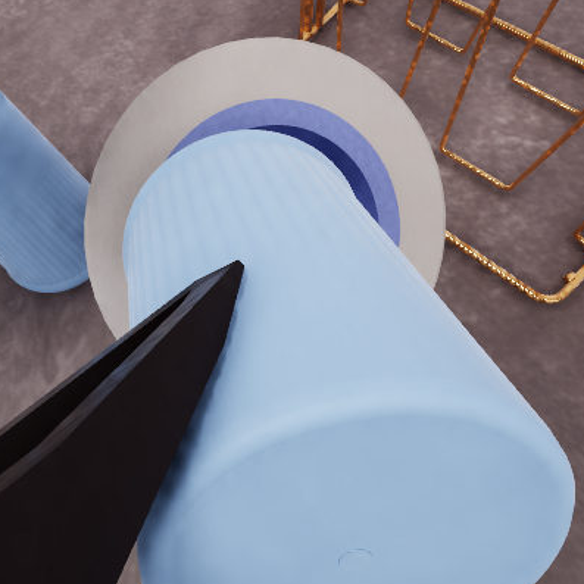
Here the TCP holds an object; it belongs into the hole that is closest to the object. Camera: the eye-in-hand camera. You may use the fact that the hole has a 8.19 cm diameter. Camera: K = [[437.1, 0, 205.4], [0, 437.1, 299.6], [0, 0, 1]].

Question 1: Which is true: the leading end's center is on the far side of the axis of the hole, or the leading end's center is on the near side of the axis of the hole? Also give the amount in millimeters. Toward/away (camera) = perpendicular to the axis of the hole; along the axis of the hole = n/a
near side, 15.7 mm

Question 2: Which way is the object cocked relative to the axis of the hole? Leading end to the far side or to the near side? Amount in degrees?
far side, 2°

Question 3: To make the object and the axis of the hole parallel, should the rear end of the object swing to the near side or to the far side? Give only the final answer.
far side

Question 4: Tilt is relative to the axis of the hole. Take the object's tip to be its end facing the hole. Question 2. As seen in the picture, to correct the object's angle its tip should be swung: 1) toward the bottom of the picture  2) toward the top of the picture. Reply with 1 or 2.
1
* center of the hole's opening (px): (277, 240)
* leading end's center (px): (243, 255)
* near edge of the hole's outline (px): (168, 221)
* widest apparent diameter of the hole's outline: 223 px
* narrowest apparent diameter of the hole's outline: 210 px
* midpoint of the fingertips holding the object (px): (327, 383)
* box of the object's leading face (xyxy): [124, 129, 359, 353]
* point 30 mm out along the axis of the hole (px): (309, 244)
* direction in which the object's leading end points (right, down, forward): [-0.06, -0.46, 0.89]
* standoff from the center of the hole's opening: 14.4 mm
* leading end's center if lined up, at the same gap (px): (291, 242)
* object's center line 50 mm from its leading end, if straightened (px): (297, 270)
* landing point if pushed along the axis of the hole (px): (233, 253)
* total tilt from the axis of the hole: 19°
